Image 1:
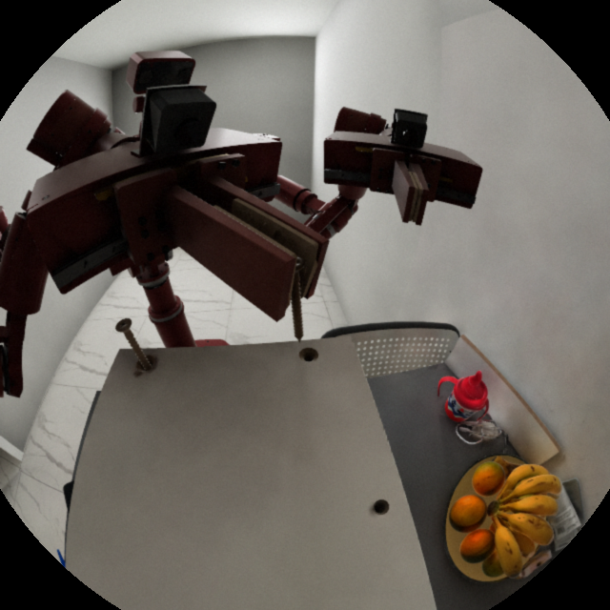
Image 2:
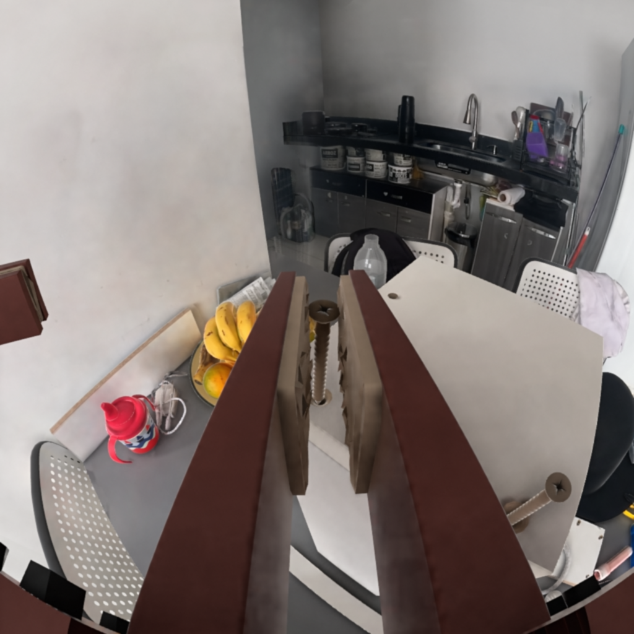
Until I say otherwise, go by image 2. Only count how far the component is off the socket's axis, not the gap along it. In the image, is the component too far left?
Yes
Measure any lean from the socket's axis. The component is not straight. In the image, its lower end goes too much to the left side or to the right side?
left
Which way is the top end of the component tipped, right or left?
It's tipped right.
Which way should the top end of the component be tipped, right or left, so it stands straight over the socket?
It should be tipped left.
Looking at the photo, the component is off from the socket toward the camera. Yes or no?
Yes
